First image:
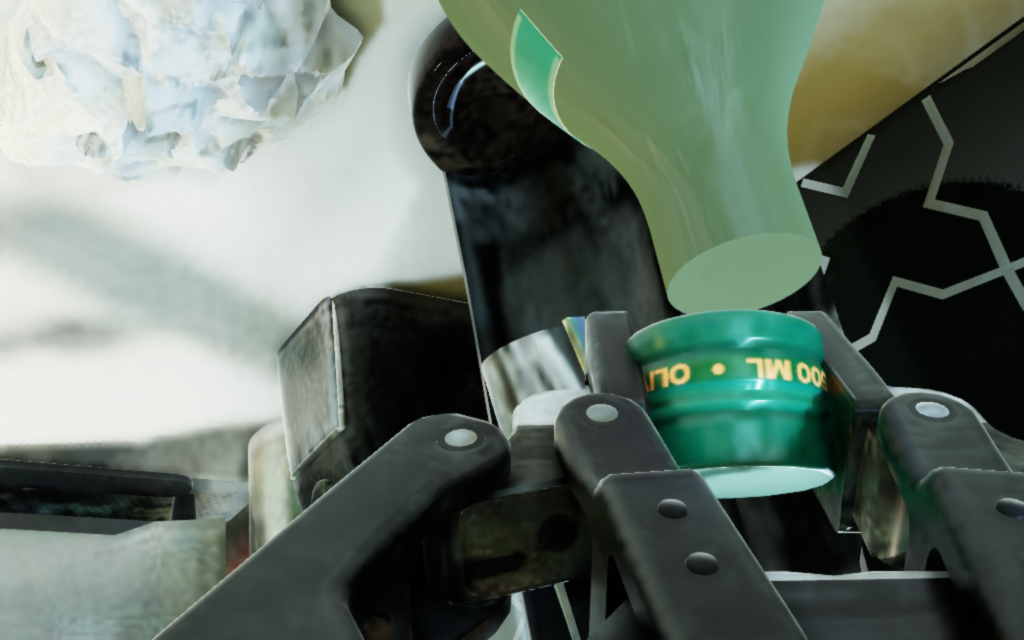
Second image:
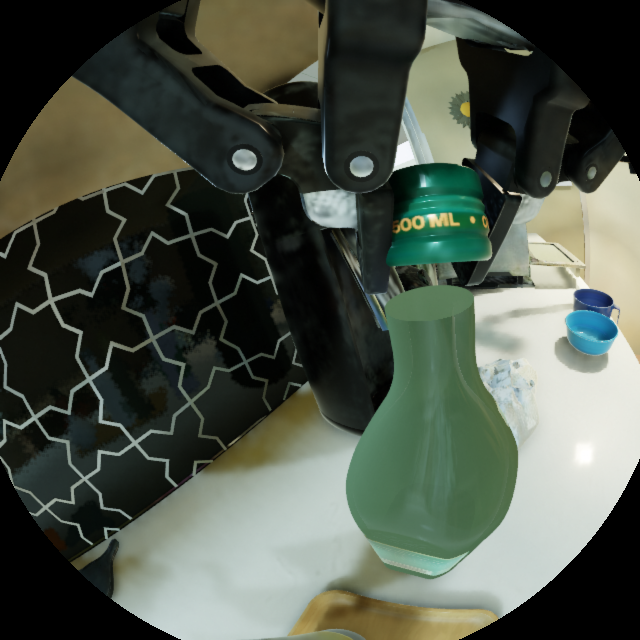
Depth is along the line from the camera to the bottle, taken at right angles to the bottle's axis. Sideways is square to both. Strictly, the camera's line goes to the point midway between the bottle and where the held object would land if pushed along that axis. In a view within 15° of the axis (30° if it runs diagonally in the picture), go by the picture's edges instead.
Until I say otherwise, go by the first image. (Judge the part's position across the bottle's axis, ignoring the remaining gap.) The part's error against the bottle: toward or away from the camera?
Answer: Away
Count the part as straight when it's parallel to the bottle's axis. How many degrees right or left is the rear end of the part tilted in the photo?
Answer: 11° left.
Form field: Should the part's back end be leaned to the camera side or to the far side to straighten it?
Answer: The back end should be leaned 7° to the camera side.
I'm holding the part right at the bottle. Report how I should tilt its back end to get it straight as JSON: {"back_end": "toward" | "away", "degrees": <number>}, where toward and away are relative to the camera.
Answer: {"back_end": "toward", "degrees": 7}
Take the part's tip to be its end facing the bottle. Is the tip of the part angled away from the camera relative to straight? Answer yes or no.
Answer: no
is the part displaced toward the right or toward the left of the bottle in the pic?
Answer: toward the left
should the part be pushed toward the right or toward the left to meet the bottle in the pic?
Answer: toward the right
